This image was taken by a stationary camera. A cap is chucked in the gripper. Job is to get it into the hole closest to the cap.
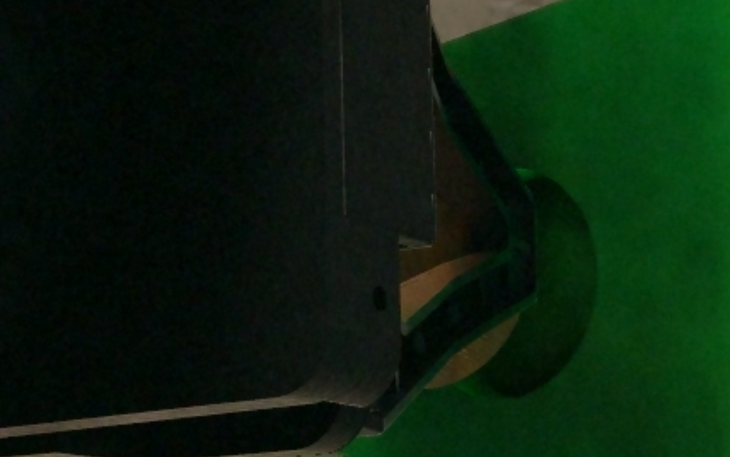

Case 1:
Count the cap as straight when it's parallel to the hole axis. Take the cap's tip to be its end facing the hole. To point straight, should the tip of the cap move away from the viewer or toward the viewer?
toward

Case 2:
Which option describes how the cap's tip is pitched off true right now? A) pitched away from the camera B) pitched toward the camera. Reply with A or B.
A

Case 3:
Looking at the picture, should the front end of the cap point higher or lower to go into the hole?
higher

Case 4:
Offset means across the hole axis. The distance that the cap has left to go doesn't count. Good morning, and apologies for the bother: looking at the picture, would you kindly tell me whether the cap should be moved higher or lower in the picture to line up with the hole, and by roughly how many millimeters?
Higher, by 1 mm

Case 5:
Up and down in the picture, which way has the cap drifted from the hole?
Down

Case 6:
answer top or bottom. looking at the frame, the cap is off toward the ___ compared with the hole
bottom

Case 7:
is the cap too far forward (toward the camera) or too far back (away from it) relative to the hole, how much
too far back, 7 mm

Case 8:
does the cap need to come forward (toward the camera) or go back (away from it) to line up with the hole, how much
forward, 7 mm

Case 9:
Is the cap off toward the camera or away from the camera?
away from the camera
